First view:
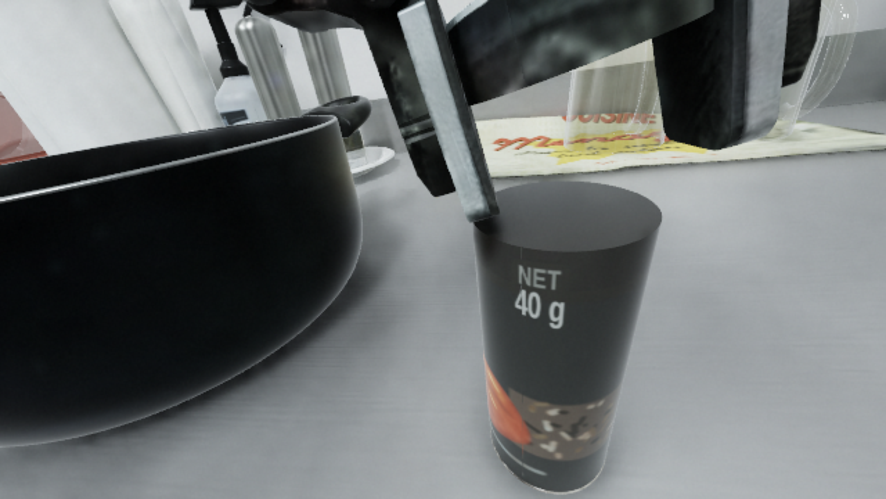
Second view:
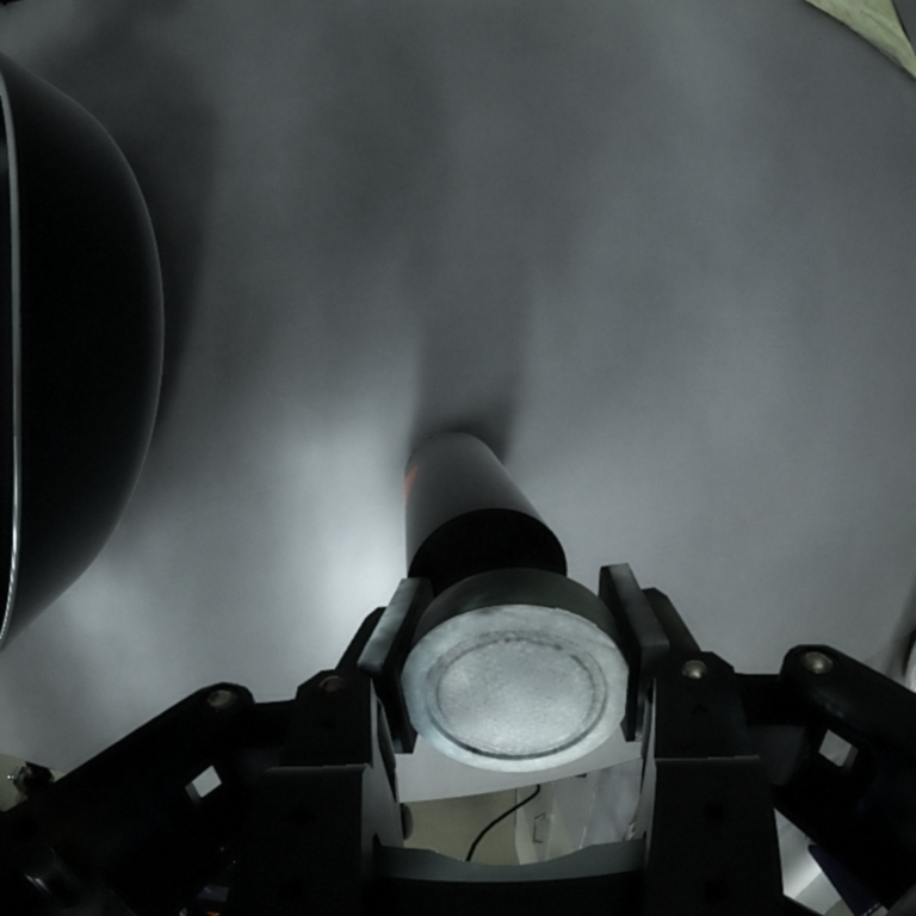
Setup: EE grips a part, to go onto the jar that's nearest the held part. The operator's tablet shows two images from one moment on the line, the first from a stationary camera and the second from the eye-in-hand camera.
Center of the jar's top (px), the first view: (557, 208)
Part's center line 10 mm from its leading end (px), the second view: (515, 692)
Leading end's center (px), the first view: (568, 64)
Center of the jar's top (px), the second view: (489, 584)
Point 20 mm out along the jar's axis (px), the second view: (505, 630)
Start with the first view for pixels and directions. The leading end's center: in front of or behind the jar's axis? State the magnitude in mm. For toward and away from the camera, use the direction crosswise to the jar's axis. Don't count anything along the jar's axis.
In front, 0.5 mm
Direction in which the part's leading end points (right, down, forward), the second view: [0.12, -0.25, 0.96]
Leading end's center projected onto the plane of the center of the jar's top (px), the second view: (490, 586)
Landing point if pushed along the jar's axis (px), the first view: (559, 208)
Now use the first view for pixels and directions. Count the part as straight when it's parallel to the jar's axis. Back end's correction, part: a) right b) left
a
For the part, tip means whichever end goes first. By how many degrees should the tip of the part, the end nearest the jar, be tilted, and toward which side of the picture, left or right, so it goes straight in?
14° to the left
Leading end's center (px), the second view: (516, 658)
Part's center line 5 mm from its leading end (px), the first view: (563, 33)
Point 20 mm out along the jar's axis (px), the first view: (563, 115)
